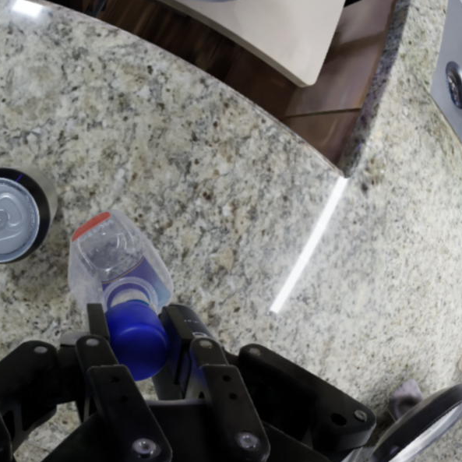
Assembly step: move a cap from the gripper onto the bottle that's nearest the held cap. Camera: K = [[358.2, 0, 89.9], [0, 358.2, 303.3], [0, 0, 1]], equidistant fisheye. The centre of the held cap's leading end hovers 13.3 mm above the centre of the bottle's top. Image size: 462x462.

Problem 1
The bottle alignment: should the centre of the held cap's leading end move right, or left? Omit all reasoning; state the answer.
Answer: Right
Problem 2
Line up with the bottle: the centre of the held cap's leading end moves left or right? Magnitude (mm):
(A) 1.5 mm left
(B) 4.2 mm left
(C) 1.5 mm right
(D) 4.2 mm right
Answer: D
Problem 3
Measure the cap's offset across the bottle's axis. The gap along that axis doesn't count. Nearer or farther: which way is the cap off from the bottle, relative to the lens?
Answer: Nearer
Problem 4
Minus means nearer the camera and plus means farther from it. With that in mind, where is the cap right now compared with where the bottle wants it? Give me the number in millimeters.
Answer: -1.8 mm
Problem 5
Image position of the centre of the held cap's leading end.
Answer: (129, 329)
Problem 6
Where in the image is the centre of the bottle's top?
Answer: (134, 318)
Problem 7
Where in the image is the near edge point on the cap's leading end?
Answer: (119, 302)
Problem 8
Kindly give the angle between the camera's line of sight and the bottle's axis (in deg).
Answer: 26
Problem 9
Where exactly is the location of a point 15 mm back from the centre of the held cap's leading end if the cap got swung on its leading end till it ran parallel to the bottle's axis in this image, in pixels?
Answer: (133, 345)
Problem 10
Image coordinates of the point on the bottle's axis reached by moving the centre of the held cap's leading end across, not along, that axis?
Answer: (138, 330)
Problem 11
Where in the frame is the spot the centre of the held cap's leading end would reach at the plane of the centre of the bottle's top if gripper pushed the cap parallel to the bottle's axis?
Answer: (125, 318)
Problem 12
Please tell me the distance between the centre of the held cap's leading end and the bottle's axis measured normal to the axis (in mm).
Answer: 4.5
